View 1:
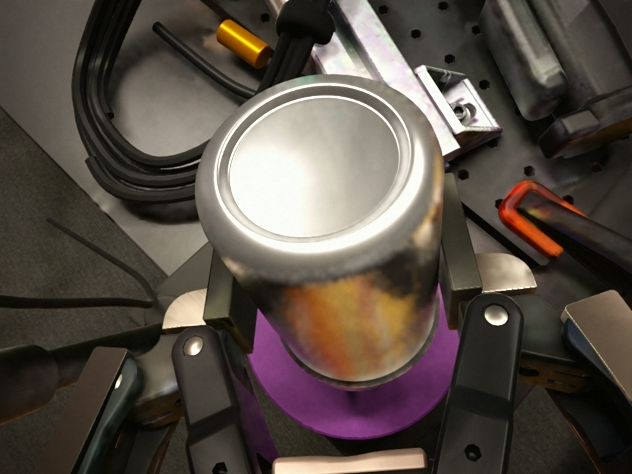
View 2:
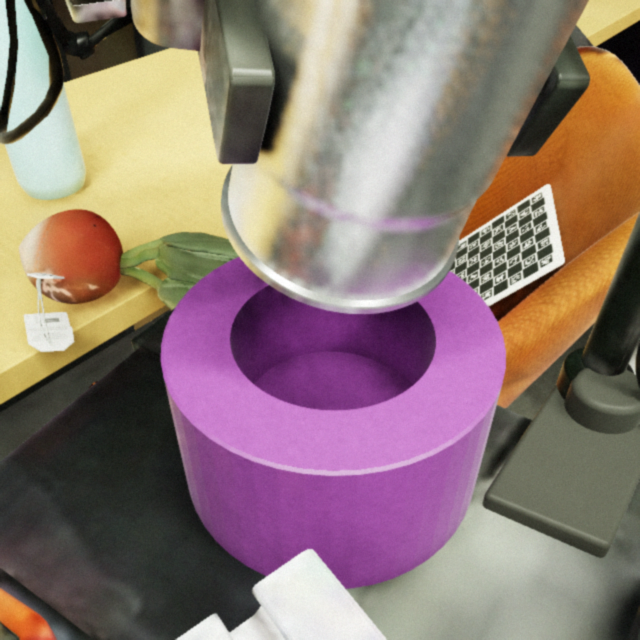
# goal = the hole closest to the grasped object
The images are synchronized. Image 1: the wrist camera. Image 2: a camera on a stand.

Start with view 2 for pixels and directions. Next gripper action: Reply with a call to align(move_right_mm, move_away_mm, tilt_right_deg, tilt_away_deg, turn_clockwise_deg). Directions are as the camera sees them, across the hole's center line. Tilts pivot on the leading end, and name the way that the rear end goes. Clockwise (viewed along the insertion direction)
align(-1.7, 3.7, -11, 14, 0)
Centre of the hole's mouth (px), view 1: (353, 320)
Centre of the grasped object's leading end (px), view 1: (355, 303)
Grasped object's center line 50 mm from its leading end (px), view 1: (334, 236)
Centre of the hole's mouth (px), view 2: (332, 332)
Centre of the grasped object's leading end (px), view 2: (341, 214)
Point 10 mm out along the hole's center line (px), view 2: (333, 305)
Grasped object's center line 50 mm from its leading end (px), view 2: (402, 22)
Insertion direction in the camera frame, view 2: [0.00, 0.75, 0.66]
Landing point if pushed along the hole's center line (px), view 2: (338, 341)
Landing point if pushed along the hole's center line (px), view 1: (351, 311)
